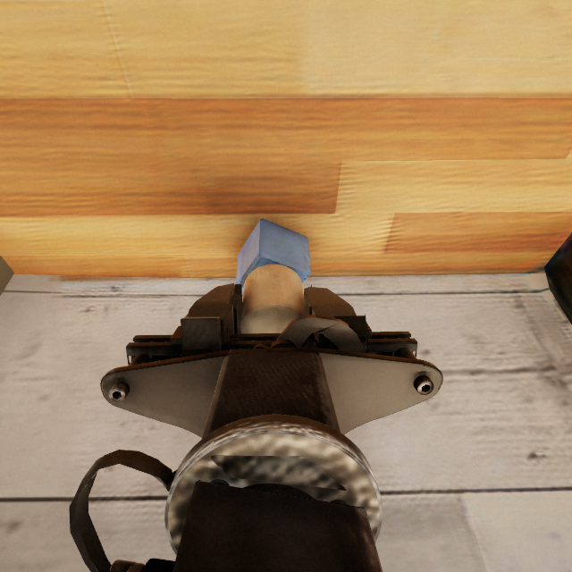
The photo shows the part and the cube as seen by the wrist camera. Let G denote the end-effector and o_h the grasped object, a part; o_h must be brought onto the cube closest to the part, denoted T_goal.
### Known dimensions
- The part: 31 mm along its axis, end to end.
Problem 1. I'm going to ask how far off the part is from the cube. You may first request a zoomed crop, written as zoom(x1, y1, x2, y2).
zoom(170, 190, 370, 390)
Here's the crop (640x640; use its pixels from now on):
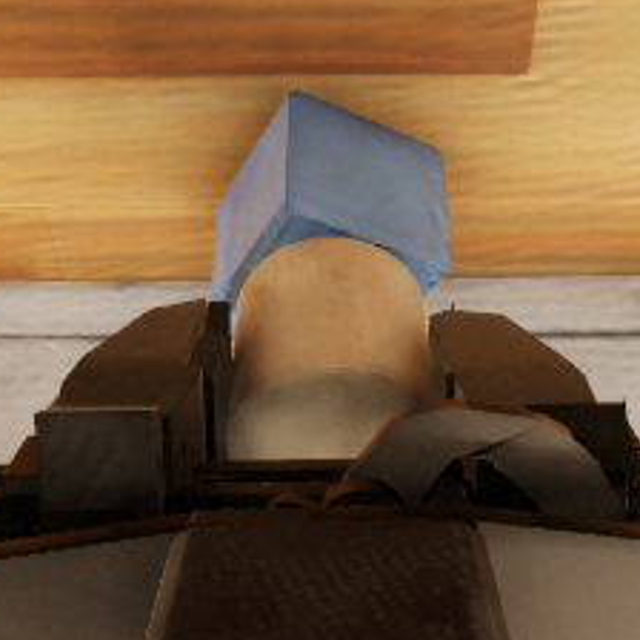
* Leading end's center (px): (330, 310)
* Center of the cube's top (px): (329, 296)
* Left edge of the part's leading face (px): (237, 310)
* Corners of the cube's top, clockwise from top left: (287, 208), (453, 271), (365, 370), (209, 320)
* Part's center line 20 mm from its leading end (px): (331, 397)
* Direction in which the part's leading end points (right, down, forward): [-0.03, -0.61, 0.79]
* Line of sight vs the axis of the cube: 49°
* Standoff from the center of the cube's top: 7.1 mm
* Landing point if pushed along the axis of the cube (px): (330, 276)
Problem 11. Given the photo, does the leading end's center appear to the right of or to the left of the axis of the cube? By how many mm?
Right, 0.2 mm
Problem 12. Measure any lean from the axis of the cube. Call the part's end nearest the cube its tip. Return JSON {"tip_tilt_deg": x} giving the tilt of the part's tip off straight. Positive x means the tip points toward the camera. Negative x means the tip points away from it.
{"tip_tilt_deg": -12}
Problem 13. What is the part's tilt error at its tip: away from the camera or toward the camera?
The tip is off by 12° away from the camera.
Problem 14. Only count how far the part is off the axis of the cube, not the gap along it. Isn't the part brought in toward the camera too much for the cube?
Yes
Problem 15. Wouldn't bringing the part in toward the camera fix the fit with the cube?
No
